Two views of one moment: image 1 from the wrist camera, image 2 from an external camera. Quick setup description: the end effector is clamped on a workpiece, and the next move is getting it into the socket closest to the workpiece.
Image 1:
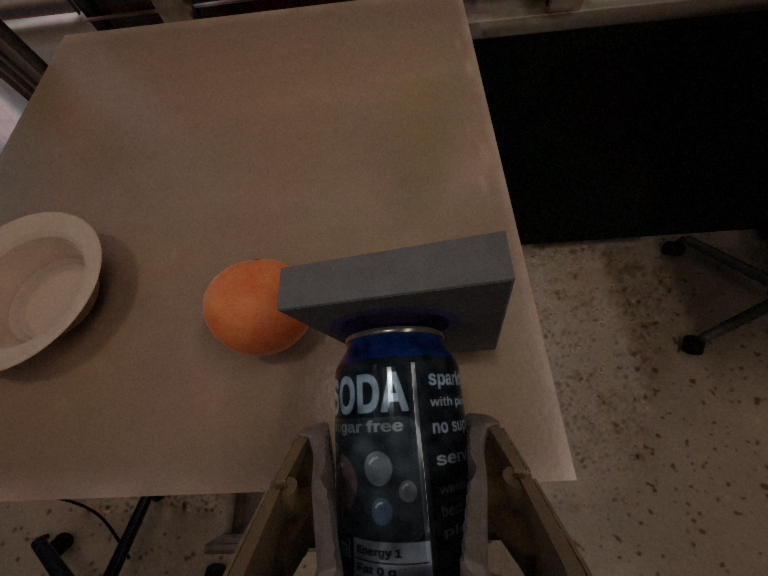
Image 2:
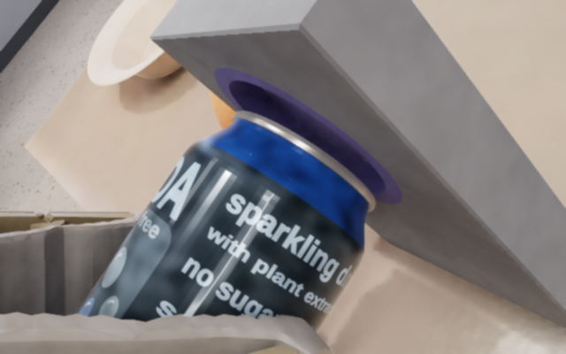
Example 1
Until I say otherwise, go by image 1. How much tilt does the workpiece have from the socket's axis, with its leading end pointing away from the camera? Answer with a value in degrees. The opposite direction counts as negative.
-1
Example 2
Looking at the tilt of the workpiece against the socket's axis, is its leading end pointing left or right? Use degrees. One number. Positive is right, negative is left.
-1
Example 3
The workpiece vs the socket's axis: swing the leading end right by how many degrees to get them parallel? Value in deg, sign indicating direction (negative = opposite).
1
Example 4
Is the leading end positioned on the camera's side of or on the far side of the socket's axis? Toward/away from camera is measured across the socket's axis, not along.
far side
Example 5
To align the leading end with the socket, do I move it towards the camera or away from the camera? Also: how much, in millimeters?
towards, 5.2 mm
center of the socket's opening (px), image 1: (394, 327)
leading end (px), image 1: (394, 337)
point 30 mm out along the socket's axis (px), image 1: (397, 384)
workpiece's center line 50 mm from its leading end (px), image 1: (400, 436)
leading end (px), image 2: (305, 159)
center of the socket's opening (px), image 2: (305, 140)
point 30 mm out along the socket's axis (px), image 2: (251, 217)
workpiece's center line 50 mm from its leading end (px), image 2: (218, 289)
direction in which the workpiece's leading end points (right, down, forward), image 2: [0.55, -0.83, 0.13]
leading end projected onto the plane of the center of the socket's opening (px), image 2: (312, 148)
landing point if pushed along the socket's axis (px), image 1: (394, 330)
